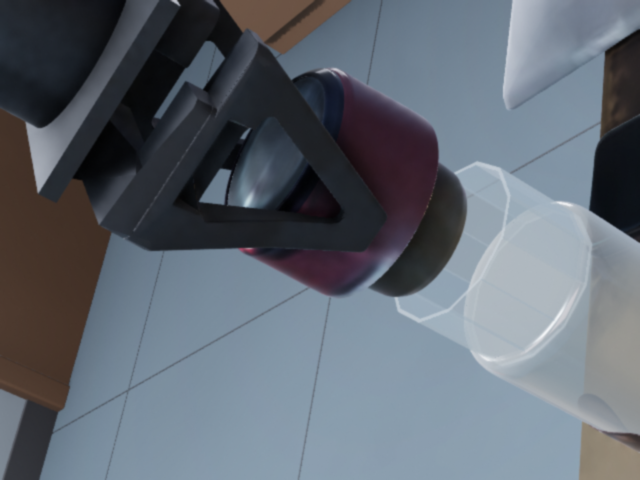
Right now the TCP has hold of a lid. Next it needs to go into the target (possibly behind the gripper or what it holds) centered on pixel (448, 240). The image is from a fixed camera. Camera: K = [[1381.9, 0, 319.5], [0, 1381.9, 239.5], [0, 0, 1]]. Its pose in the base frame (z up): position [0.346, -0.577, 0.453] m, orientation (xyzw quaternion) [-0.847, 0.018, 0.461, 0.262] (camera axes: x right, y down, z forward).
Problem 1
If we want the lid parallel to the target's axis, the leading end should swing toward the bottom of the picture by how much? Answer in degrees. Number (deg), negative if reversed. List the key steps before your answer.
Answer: Leading end at (425, 237)
50 mm back along its center line: (309, 173)
If it were straight, that would be at (310, 172)
The difference has a component of 1.5 px toward the bottom of the picture
At about 3.03 px/mm, that's 1.5 / 3.03 = 0.5 mm
Its tail end leans asin(0.5 / 50) = 1° that way, so its leading end points toward the top of the picture
Final answer: 1
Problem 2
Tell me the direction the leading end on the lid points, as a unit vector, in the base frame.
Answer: [0.01, 0.00, -1.00]
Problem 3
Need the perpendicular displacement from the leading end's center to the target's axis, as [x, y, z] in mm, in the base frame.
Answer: [0.9, 3.0, 0.0]
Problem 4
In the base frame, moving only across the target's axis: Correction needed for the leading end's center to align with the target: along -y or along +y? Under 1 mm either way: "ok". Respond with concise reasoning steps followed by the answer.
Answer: Move toward the bottom of the picture ≈ -3.0 mm, along [-0.55, -0.83, 0.00]
Move to the far side ≈ 0.9 mm, along [-0.83, 0.55, 0.00]
y: -3.0 × -0.83 + 0.9 × 0.55 = 3.0 mm
Final answer: +y
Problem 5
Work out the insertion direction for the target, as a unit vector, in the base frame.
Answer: [0.00, 0.00, -1.00]
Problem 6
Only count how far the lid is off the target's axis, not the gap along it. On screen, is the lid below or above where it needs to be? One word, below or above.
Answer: below
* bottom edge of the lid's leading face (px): (392, 296)
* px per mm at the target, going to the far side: 1.5
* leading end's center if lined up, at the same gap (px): (428, 229)
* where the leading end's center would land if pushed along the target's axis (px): (445, 248)
